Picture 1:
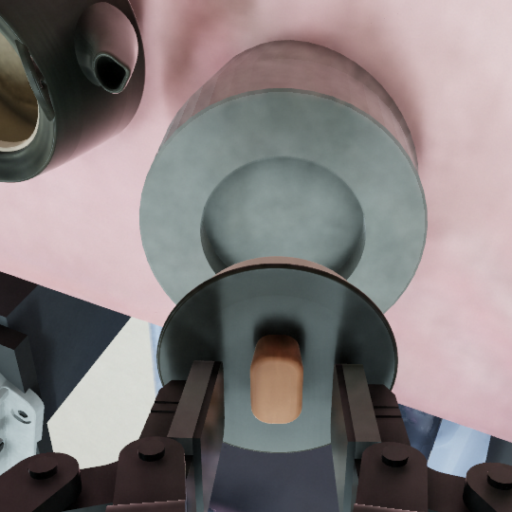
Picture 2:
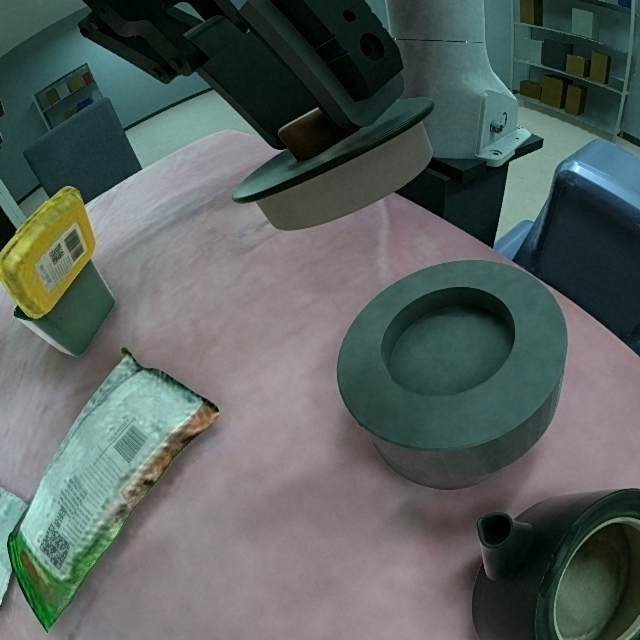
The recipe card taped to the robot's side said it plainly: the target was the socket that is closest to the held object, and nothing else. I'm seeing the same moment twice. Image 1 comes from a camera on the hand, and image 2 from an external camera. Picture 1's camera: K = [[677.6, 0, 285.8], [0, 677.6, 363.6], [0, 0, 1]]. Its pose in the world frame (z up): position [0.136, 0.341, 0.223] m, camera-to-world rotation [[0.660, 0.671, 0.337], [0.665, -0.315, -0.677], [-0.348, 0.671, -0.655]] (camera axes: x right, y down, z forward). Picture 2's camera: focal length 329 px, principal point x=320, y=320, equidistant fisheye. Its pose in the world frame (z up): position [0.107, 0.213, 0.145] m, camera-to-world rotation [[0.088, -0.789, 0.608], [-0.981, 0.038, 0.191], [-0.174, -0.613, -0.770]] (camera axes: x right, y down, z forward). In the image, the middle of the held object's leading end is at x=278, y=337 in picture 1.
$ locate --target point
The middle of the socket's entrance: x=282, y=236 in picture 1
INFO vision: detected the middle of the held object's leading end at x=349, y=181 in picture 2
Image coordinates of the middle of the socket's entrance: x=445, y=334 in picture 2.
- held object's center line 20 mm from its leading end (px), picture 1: x=276, y=386
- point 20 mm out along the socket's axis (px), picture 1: x=281, y=264
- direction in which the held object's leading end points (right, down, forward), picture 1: [0.01, -0.63, 0.78]
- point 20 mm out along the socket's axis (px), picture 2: x=435, y=301
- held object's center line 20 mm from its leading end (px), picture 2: x=315, y=119
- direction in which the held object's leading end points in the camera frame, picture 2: [0.46, 0.68, 0.57]
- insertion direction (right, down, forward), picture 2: [0.46, 0.67, 0.57]
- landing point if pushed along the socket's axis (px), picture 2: x=427, y=354
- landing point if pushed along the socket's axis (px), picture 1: x=284, y=205
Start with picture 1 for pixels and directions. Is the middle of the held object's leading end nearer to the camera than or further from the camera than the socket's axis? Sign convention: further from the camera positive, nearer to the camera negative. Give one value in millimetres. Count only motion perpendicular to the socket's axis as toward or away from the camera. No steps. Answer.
-13
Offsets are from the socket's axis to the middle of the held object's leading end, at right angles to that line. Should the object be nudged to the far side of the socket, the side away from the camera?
Yes
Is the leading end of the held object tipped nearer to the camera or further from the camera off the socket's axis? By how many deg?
0 deg
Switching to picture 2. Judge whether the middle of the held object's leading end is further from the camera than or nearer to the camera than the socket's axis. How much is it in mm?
nearer, 7 mm
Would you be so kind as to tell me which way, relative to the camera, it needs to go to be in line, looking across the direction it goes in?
Away from the camera
